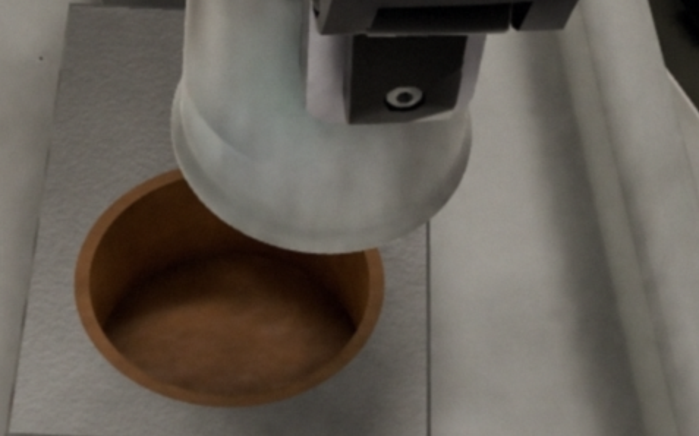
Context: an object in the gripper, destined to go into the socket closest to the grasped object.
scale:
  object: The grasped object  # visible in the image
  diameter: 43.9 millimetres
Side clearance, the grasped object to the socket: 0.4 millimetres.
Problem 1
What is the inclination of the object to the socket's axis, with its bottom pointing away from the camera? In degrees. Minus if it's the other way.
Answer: 5
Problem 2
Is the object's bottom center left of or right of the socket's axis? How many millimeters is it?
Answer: 13 mm right
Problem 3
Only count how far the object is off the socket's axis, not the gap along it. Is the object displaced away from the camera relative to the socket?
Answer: Yes
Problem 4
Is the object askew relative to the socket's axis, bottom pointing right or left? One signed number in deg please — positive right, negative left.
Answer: -2
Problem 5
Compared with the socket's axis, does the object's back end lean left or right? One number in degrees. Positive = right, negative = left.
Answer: 2
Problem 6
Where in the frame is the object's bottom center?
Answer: [320, 133]
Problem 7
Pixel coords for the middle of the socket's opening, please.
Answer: [229, 278]
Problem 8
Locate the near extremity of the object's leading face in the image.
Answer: [319, 257]
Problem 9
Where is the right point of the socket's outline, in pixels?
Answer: [369, 282]
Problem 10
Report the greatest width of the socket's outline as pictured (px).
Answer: 280
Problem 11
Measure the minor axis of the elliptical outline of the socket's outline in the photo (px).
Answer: 221
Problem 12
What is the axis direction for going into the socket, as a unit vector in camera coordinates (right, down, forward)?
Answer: [-0.02, 0.62, 0.79]
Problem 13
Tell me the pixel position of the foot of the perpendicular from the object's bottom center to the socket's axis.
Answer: [229, 137]
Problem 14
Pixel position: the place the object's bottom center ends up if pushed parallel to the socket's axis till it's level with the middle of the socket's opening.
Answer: [313, 274]
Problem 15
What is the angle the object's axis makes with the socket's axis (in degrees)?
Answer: 5
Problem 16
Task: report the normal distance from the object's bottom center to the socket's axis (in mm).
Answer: 13
